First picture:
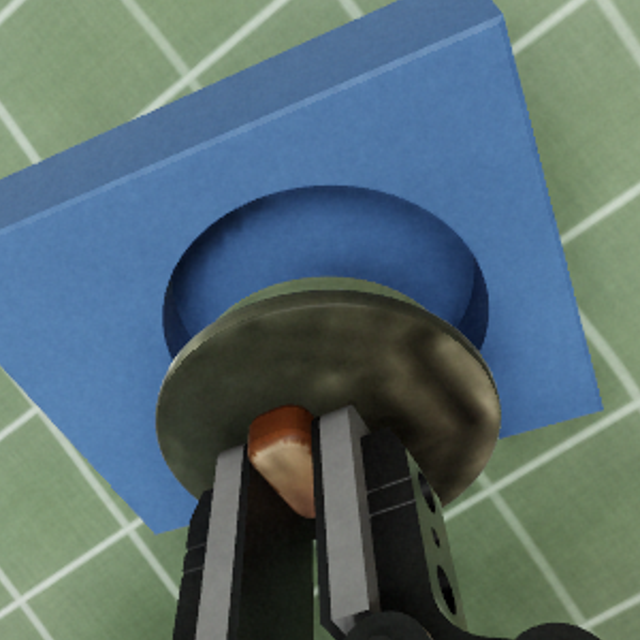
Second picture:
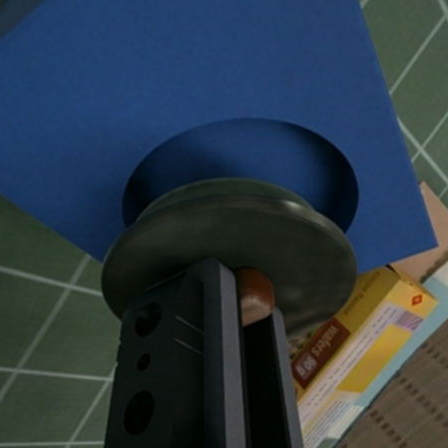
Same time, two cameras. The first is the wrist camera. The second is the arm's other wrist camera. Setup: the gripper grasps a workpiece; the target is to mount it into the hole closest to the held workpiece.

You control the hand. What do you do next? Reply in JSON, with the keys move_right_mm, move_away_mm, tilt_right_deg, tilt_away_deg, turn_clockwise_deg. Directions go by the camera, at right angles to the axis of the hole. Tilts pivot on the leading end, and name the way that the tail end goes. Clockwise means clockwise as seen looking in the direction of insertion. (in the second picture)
{"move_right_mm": 4.2, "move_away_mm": 0.1, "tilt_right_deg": 0, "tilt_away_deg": 0, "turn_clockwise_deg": 0}
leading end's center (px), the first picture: (324, 382)
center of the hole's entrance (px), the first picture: (324, 330)
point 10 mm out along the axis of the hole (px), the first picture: (326, 364)
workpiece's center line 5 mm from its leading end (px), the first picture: (325, 401)
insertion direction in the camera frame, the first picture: [0.01, -0.61, 0.79]
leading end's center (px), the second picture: (227, 250)
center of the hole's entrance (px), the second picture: (240, 219)
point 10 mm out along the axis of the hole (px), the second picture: (243, 247)
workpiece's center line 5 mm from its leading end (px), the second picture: (227, 265)
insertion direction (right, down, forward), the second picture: [-0.04, -0.77, 0.63]
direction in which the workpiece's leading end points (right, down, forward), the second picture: [-0.04, -0.77, 0.64]
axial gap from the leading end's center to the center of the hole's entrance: 10.3 mm
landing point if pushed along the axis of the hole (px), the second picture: (225, 220)
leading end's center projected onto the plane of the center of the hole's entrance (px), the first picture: (322, 346)
